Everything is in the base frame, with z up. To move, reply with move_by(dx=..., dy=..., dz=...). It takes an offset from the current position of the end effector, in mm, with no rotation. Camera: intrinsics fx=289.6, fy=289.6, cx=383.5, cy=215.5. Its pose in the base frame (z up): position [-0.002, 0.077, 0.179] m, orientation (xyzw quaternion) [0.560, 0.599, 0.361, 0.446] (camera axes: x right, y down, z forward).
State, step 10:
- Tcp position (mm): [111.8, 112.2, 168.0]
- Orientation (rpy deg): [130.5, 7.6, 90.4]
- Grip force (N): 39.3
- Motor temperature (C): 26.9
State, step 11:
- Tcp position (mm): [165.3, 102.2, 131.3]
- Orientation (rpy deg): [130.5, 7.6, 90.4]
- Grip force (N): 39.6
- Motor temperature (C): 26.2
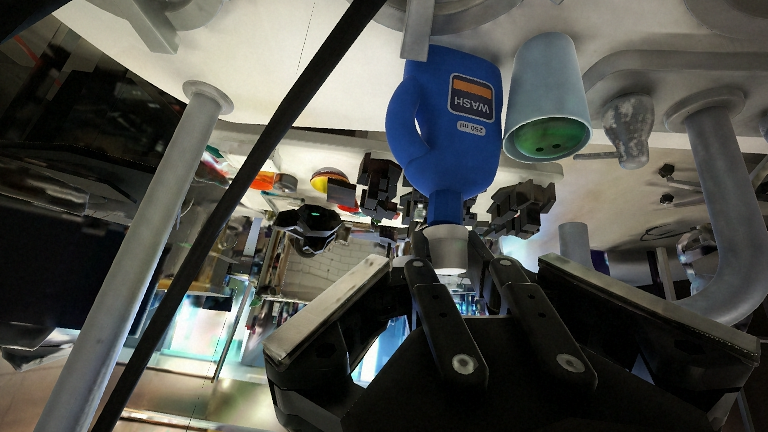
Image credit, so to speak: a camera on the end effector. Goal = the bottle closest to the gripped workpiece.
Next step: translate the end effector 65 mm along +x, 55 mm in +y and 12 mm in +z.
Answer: move_by(dx=65.0, dy=55.0, dz=12.0)
